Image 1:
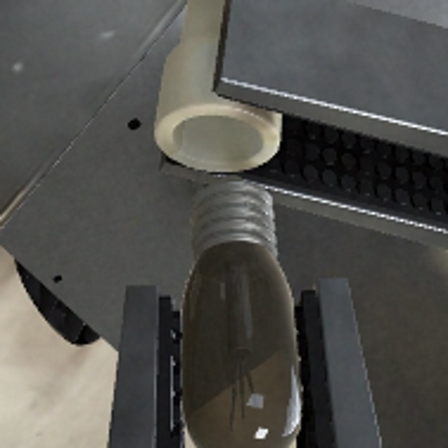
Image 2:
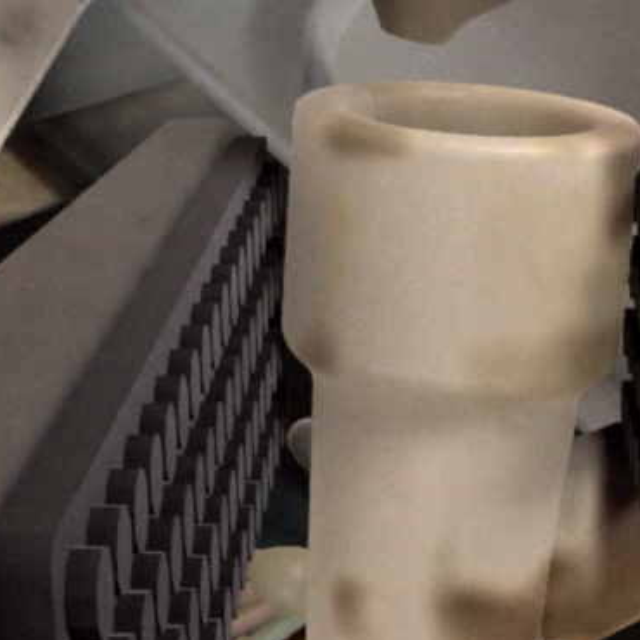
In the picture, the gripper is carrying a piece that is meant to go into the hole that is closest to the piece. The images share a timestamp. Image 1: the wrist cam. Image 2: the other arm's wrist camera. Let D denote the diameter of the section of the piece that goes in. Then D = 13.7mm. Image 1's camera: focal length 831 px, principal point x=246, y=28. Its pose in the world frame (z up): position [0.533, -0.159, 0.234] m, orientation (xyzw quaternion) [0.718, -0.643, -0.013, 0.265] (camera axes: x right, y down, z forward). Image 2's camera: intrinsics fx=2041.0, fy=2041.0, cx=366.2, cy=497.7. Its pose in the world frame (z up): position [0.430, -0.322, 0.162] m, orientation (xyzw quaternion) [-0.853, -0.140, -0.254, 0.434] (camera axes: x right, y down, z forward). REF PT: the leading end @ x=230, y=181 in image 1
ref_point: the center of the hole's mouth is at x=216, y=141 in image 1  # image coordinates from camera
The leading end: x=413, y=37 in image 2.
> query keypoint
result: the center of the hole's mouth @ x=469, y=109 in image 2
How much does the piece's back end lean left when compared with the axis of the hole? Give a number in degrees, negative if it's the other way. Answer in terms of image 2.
-9.0
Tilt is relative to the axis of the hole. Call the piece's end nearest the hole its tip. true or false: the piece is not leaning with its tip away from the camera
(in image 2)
false
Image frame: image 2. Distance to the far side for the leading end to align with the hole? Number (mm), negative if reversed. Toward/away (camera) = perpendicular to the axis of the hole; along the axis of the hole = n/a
4
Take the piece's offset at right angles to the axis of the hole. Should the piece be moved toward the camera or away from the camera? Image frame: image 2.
away from the camera
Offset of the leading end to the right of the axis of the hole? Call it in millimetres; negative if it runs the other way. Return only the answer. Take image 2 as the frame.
-4
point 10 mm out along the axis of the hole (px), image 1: x=211, y=194
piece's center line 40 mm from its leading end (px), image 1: x=243, y=420
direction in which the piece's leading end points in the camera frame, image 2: [-0.22, 0.89, 0.41]
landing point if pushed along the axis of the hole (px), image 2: x=407, y=117
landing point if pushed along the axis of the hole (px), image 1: x=232, y=157
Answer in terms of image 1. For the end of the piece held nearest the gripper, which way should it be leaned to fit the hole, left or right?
left
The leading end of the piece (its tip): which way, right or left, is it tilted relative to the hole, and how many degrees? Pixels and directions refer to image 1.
Left, 6.2°
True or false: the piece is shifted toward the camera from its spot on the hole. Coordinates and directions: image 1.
False
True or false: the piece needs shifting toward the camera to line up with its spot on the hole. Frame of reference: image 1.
True
